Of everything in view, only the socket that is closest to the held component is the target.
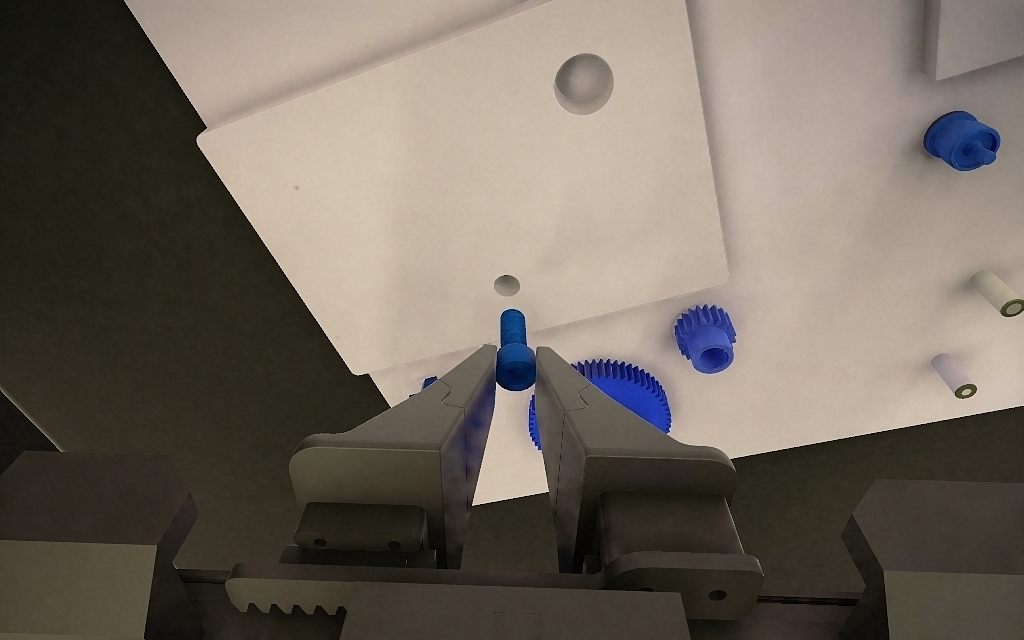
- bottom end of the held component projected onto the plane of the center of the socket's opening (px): (515, 282)
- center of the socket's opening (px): (506, 286)
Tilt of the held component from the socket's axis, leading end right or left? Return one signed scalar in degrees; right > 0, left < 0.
-4
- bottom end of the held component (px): (512, 318)
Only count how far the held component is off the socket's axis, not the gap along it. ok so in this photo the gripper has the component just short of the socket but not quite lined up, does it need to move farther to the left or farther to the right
farther to the left
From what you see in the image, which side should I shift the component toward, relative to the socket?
The left
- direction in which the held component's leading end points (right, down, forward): [-0.03, -0.61, 0.79]
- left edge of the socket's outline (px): (494, 285)
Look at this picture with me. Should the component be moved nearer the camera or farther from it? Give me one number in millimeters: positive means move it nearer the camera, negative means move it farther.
-2 mm
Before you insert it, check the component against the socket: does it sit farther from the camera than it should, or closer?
Closer
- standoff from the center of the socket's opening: 0.021 m
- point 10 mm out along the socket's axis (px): (505, 302)
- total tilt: 4°
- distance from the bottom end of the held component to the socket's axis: 0.003 m
